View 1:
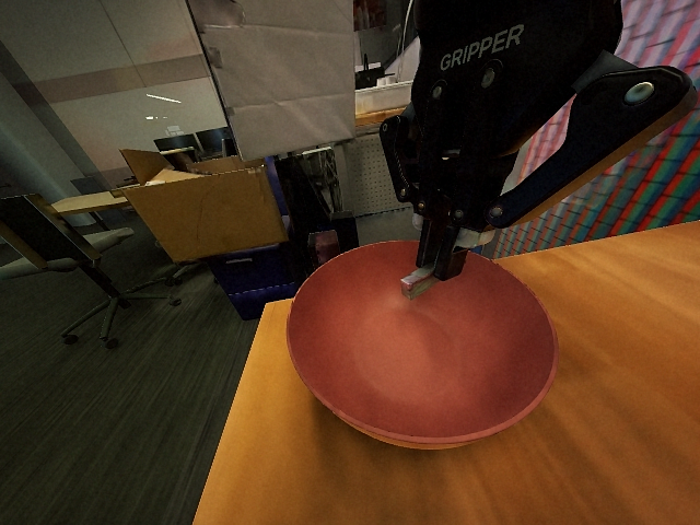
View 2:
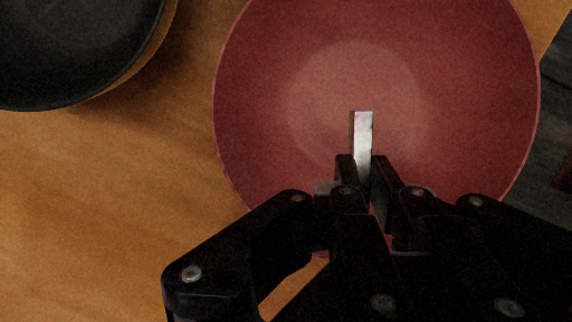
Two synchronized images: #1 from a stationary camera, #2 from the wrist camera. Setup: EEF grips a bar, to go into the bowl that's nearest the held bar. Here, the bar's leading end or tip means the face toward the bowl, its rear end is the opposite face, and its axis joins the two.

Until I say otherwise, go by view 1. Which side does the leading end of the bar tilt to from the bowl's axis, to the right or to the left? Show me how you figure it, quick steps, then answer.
Leading end at [435, 278]
10 mm back along its center line: [435, 267]
If it were straight, that would be at [436, 267]
The difference has a component of 1.0 px to the left
At about 1.53 px/mm, that's 1.0 / 1.53 = 0.7 mm
Its rear end leans asin(0.7 / 10) = 4° that way, so its leading end points to the right
Answer: Right

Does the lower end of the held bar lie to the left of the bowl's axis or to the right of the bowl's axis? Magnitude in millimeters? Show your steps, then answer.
Leading end at [435, 278], bowl at [401, 295]
Gap along the axis ≈ 6.9 mm
Pushed straight in, it lands at [434, 285]
Its miss has a component of 33.0 px to the right
Scale that way ≈ 1.42 px/mm
Offset = 33.0 / 1.42 = 23.2 mm
Answer: 23.2 mm right

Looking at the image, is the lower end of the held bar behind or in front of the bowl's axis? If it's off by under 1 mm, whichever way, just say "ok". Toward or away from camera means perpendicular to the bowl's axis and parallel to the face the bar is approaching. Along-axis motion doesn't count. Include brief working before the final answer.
View 1: leading end at [435, 278], bowl at [401, 295]
View 2: leading end at [356, 166], bowl at [371, 115]
Let g be the gap along the axis, d the offset away from view 1's camera, and s the offset to the right in view 1
s ≈ 23.2 mm
In view 1 it looks 12.7 mm out along the axis: 0.73 g + 0.68 d - 0.07 s = 12.7
In view 2 it looks 1.7 mm out along the axis: 0.22 g + 0.84 d - 0.49 s = 1.7
Solving: g = 6.8 mm, d = 13.8 mm
Answer: Behind
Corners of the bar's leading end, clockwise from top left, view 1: [401, 294], [455, 258], [466, 263], [411, 301]
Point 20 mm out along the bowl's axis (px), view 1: [400, 273]
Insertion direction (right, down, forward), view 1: [0.15, 0.83, 0.54]
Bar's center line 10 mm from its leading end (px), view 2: [360, 169]
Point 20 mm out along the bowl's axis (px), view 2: [381, 118]
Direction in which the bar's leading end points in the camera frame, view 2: [0.00, -0.14, 0.99]
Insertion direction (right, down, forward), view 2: [0.04, -0.20, 0.98]
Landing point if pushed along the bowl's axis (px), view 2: [354, 163]

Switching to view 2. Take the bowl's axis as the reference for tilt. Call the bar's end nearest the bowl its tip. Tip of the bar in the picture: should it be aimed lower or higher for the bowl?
higher

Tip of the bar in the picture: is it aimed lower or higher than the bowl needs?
lower
